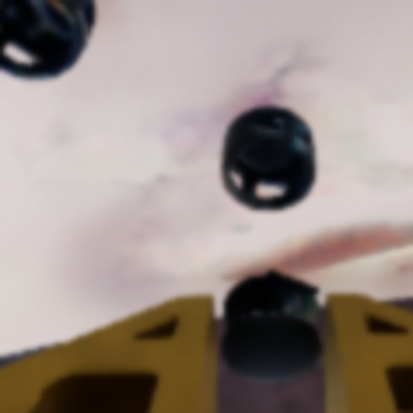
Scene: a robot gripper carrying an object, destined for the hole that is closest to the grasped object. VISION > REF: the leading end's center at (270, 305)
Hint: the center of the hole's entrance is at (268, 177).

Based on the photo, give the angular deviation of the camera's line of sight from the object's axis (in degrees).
51.3
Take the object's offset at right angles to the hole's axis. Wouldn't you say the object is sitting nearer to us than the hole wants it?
No
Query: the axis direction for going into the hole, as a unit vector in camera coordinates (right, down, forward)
[-0.01, -0.52, 0.85]
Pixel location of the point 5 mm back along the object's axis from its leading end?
(271, 336)
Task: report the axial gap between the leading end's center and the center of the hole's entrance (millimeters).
25.1
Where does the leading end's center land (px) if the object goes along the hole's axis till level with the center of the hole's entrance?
(269, 185)
